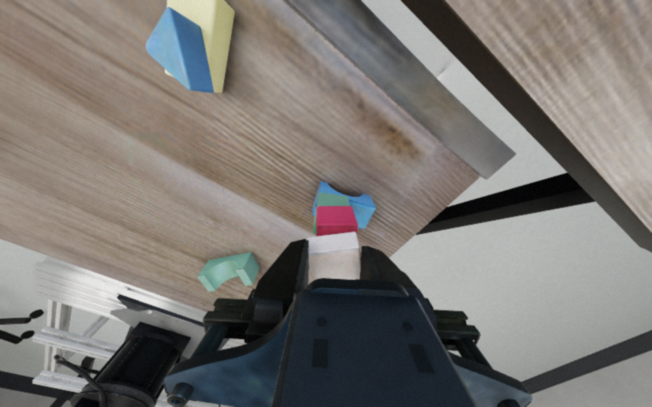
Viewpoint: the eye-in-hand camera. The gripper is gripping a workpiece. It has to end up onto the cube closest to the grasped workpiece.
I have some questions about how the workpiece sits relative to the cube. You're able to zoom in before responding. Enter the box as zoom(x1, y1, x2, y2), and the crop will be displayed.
zoom(300, 170, 400, 270)
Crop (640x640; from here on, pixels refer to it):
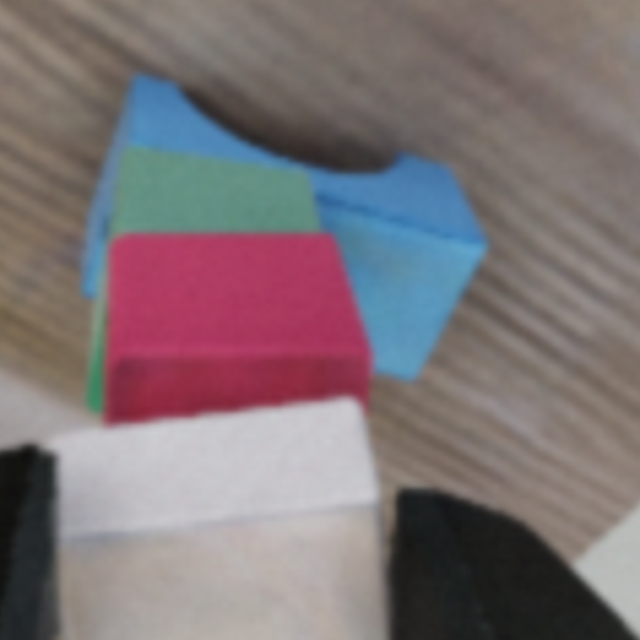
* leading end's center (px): x=221, y=523
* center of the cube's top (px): x=233, y=464
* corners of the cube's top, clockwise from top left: x=103, y=350, x=376, y=354, x=350, y=565, x=103, y=562
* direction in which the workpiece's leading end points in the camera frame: [0.00, -0.49, 0.87]
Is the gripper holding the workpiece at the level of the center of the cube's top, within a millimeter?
no
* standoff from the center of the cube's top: 15 mm
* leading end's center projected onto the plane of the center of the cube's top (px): x=215, y=432
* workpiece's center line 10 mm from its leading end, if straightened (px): x=226, y=595
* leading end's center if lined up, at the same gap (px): x=241, y=556
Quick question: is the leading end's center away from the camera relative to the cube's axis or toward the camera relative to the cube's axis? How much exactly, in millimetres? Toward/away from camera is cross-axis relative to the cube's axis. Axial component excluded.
toward, 5 mm
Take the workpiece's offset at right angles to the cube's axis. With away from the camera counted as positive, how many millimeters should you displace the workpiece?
5 mm
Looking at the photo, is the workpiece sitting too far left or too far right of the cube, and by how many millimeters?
Too far left, 2 mm
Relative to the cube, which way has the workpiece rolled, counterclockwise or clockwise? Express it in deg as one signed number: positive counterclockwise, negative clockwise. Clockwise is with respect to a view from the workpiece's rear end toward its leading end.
+10
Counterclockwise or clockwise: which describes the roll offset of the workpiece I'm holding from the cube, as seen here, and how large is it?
Counterclockwise, 10°.
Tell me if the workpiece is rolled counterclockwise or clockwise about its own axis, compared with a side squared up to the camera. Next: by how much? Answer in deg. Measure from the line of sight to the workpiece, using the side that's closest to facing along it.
counterclockwise, 6°
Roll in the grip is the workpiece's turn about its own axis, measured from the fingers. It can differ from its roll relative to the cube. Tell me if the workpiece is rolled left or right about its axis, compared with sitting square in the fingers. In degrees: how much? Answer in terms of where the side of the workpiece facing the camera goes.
left, 12°
